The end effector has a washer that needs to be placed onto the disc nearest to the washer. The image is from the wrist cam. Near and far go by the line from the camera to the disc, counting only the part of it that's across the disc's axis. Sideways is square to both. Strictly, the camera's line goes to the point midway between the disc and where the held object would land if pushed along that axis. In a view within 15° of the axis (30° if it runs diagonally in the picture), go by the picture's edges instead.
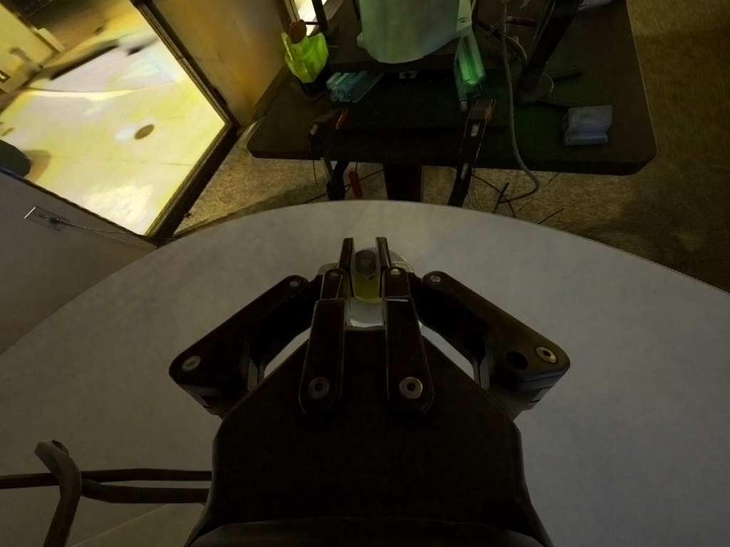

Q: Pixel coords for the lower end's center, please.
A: (365, 263)

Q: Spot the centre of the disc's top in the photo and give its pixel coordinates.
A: (370, 274)

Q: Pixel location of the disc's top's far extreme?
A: (360, 255)

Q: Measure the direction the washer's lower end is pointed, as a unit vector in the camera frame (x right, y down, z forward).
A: [0.02, 0.34, 0.94]

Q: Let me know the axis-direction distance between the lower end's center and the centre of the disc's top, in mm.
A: 7

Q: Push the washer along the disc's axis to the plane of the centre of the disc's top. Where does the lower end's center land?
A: (367, 267)

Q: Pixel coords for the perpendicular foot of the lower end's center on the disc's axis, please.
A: (368, 270)

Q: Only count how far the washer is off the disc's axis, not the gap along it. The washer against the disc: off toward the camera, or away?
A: away

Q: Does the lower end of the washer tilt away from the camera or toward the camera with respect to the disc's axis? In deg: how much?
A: 7.6° away

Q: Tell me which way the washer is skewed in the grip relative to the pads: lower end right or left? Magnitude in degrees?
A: Unclear from this view: probably between 35.0° left and 48.0° right. A closer look or another angle would help.

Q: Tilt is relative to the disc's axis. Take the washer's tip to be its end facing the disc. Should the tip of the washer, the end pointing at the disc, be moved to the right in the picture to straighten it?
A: Yes

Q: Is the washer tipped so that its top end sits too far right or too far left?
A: right
